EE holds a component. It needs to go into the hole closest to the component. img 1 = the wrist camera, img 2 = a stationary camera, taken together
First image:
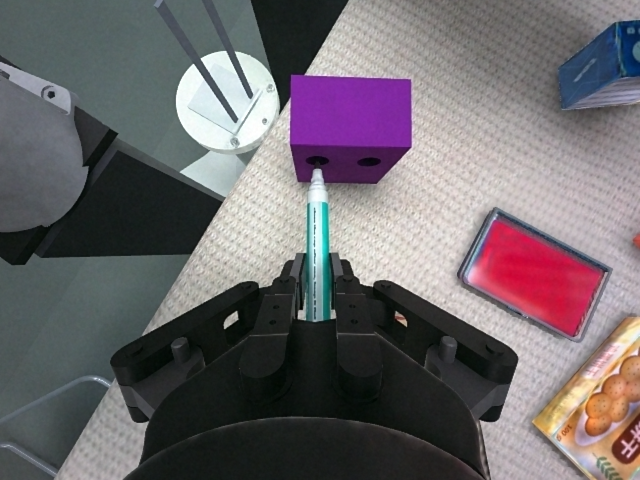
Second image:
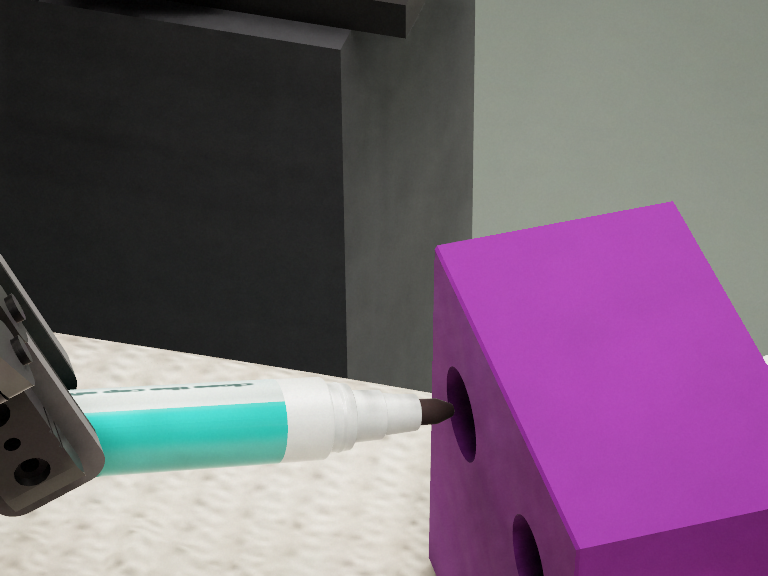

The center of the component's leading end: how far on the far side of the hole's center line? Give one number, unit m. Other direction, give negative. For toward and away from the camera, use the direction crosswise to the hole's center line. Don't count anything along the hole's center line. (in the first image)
-0.0017
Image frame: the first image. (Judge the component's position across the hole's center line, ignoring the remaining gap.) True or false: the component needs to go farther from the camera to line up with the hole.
True
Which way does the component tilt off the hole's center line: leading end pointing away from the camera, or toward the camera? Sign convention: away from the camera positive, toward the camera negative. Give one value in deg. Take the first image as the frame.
11
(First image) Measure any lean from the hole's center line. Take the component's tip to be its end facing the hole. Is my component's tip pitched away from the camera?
Yes.
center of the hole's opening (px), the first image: (317, 160)
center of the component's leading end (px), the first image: (317, 162)
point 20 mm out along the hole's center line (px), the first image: (316, 185)
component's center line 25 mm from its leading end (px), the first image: (317, 191)
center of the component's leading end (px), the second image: (453, 410)
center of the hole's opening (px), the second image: (461, 414)
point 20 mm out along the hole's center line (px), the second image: (361, 434)
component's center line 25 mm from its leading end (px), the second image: (330, 417)
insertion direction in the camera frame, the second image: [0.96, -0.18, 0.21]
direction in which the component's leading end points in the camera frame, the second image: [0.94, -0.04, 0.34]
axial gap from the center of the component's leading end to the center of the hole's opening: 0.0017 m
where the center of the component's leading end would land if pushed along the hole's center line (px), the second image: (461, 408)
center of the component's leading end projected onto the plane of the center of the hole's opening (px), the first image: (317, 160)
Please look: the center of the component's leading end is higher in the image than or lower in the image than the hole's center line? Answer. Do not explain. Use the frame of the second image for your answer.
higher
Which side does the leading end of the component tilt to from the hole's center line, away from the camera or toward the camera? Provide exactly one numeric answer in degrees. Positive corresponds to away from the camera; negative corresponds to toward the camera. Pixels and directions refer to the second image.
8
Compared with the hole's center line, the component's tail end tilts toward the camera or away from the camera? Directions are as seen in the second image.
toward
